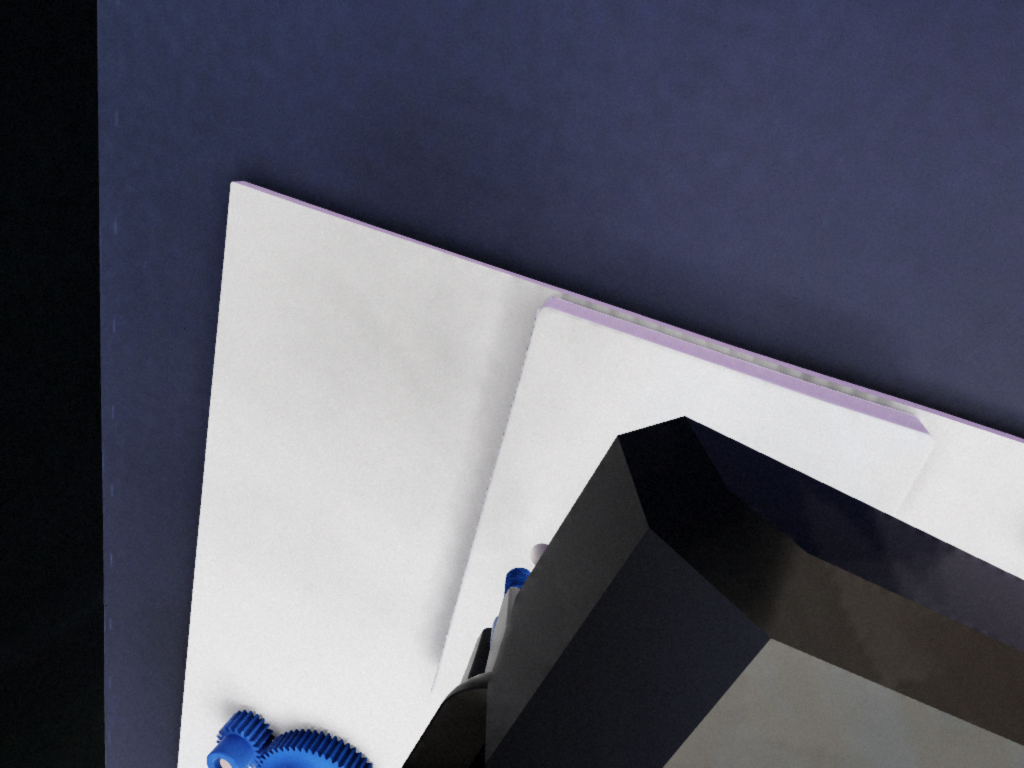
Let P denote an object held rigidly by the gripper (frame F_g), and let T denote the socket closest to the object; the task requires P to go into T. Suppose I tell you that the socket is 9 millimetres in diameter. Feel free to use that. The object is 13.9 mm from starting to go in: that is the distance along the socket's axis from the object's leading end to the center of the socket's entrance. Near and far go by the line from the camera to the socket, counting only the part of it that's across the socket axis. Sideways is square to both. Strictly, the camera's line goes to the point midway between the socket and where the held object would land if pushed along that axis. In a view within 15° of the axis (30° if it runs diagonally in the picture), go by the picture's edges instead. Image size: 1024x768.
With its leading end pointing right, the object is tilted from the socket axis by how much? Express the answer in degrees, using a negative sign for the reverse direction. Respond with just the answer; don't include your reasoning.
-14

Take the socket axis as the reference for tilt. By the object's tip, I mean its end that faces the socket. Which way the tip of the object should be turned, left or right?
It should be turned to the right.

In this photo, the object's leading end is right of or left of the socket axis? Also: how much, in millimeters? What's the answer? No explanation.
left, 4.0 mm

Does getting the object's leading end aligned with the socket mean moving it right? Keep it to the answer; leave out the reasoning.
yes
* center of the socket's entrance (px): (543, 556)
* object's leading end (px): (519, 577)
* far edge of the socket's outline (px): (538, 567)
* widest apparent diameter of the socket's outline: 30 px
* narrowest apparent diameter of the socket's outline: 24 px
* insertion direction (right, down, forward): [0.28, -0.30, 0.91]
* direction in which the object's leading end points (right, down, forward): [0.06, -0.37, 0.93]
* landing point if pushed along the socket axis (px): (531, 552)
